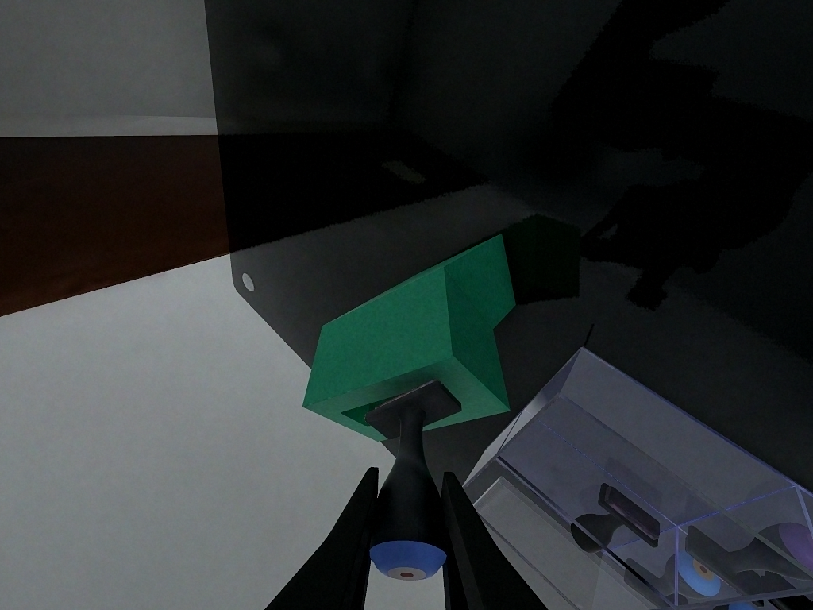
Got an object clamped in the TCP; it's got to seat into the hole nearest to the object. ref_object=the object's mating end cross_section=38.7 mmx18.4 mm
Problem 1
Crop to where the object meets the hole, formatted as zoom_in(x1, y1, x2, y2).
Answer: zoom_in(240, 190, 660, 610)
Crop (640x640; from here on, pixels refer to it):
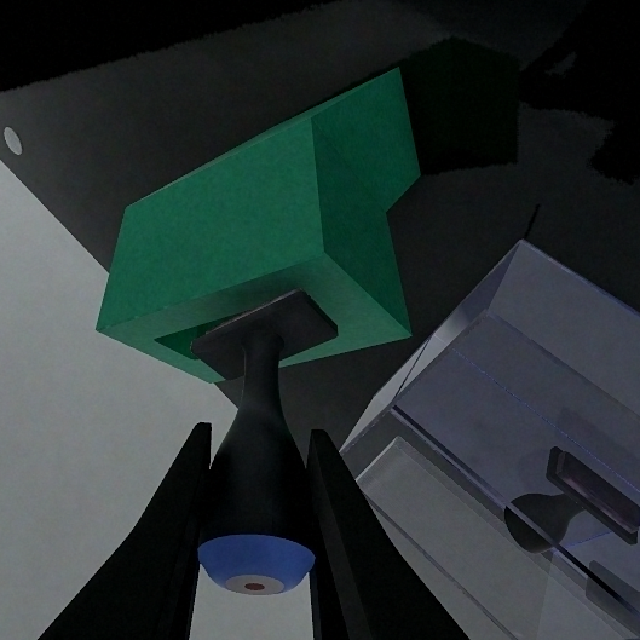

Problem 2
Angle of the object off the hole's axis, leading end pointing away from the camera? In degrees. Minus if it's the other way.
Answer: +14

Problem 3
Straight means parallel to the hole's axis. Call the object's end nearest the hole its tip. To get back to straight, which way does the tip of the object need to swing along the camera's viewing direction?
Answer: Toward the camera

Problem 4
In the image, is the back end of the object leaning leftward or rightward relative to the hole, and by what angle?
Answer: Leftward, 2°

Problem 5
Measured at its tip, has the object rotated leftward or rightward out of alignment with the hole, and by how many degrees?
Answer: Rightward, 2°

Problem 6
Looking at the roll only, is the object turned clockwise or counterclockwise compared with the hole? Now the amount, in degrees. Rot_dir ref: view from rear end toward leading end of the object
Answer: counterclockwise, 3 degrees

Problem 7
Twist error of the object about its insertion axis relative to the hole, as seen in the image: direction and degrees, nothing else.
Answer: counterclockwise 3°

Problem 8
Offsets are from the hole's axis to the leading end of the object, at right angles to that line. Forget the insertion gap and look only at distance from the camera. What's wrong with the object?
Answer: Too close to the camera.

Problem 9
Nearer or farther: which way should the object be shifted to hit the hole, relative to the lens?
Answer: Farther
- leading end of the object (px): [263, 318]
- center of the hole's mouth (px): [221, 337]
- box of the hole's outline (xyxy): [151, 308, 293, 360]
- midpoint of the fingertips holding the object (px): [259, 447]
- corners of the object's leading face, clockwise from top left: [205, 328], [300, 283], [324, 309], [231, 350]
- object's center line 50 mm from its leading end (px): [256, 520]
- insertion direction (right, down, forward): [0.02, -0.74, 0.67]
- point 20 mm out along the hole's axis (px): [217, 399]
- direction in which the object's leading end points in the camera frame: [0.04, -0.56, 0.83]
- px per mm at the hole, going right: 3.0
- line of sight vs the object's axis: 51 degrees
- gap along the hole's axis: 5.6 mm
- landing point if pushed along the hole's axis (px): [263, 300]
